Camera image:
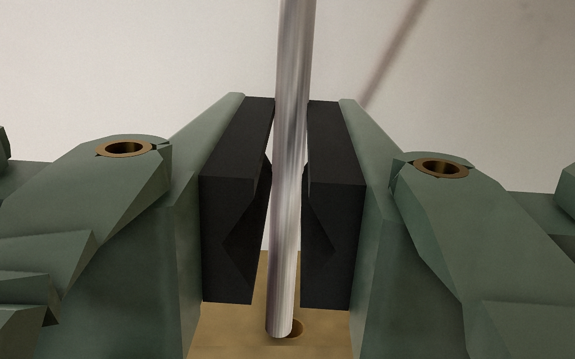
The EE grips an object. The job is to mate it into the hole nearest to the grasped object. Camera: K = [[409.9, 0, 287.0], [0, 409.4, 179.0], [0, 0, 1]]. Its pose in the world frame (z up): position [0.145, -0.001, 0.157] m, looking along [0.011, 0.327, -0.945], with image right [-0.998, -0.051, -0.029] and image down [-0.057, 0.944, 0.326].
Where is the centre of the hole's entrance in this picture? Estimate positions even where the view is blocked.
[288, 327]
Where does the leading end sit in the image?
[278, 328]
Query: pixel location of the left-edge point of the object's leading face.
[264, 327]
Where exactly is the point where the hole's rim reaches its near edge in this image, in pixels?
[287, 338]
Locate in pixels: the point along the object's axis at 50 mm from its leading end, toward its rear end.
[286, 180]
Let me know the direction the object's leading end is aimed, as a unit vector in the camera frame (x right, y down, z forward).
[-0.05, 0.91, 0.40]
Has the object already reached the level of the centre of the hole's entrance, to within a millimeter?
Yes
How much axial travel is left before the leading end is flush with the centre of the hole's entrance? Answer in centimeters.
0.09 cm
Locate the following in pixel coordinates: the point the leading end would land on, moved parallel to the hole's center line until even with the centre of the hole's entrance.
[278, 331]
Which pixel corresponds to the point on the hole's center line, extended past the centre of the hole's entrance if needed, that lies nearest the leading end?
[288, 325]
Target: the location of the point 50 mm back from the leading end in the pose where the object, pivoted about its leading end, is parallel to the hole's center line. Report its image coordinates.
[286, 175]
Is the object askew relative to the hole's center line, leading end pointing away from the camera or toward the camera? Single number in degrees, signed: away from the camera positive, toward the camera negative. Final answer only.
+5
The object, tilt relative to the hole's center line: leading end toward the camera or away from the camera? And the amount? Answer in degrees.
Away, 5°
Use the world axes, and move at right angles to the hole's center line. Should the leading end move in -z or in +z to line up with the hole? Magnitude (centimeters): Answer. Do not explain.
-z, 0.18 cm
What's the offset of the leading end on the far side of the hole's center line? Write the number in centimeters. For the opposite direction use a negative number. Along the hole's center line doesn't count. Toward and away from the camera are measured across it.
-0.18
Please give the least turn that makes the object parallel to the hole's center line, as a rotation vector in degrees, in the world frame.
[5, 0, 0]
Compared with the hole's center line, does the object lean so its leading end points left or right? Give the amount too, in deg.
0°
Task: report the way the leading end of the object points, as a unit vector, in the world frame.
[0.01, 1.00, -0.08]
